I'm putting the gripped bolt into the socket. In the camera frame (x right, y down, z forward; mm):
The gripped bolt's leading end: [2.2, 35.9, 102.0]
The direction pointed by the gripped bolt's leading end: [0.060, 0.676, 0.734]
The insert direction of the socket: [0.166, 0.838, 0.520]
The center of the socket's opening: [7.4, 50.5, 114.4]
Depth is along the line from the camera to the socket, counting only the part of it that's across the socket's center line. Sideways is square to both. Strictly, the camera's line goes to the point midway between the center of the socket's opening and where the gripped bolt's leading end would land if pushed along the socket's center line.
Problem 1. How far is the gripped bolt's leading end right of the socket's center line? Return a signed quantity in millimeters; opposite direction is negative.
-2.4

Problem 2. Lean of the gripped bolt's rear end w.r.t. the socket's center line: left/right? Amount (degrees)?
3 degrees right

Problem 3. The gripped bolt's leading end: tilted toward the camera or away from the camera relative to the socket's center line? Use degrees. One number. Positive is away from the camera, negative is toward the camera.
16

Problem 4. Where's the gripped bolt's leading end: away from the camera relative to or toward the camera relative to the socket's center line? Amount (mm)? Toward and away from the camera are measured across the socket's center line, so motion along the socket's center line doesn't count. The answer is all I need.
2.5 mm toward
